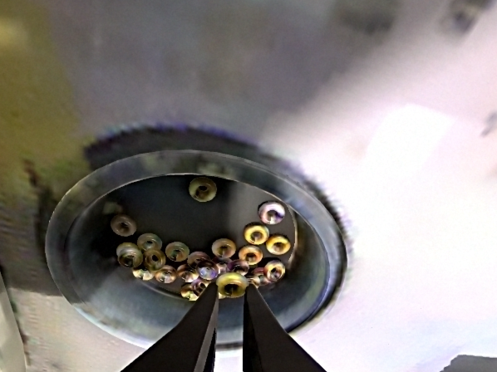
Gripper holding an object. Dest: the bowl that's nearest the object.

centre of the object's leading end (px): (232, 280)
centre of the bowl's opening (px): (198, 284)
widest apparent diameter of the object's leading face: 32 px
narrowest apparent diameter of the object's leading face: 20 px
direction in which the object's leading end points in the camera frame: [0.03, -0.66, 0.75]
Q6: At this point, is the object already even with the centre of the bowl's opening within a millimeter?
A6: no
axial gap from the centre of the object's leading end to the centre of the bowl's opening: 11.7 mm
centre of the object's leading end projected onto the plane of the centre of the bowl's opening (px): (233, 256)
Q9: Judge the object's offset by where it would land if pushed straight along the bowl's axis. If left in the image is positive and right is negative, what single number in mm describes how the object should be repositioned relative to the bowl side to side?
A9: +12.5 mm
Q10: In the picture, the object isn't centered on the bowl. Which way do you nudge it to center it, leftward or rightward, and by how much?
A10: Leftward, 12.5 mm
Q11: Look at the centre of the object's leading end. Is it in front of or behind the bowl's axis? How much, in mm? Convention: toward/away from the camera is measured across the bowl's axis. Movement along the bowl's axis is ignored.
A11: in front, 17.8 mm
